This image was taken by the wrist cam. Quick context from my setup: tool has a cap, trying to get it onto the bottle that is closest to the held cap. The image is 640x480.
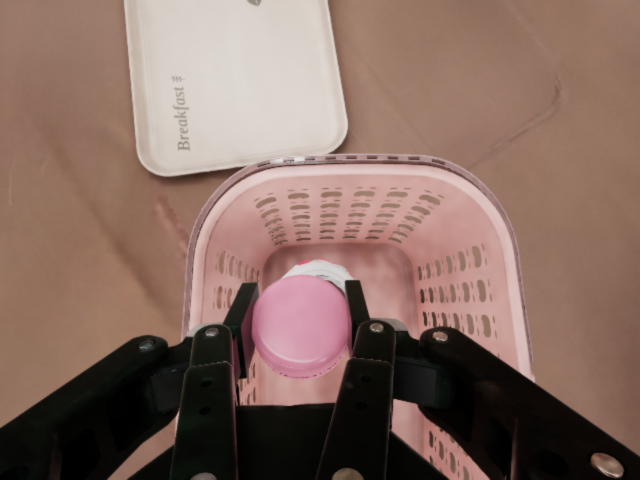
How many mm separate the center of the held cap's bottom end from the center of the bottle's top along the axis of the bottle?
Hard to tell when looking along the axis: probably 10 to 29 mm. A side view would settle it.

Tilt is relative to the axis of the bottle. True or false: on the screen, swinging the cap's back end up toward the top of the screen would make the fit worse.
True

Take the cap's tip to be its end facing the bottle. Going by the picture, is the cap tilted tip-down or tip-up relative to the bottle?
tip-down

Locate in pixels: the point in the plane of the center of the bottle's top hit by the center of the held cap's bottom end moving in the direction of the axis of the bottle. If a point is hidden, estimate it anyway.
(304, 327)

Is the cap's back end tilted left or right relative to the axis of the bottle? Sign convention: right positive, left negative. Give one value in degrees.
-2

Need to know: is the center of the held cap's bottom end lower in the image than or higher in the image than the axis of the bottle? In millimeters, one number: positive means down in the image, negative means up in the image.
8

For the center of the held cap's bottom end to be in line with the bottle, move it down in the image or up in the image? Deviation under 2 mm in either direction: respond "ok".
up

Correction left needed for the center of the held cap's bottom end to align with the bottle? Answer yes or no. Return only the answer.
no

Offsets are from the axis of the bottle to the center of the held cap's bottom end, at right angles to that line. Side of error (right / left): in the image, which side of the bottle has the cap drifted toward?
Left

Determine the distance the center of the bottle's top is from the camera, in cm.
18.3 cm

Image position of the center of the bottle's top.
(318, 310)

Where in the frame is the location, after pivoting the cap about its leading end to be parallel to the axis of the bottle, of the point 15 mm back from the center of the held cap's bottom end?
(301, 335)

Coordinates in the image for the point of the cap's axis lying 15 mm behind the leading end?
(300, 318)

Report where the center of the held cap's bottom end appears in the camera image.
(302, 331)
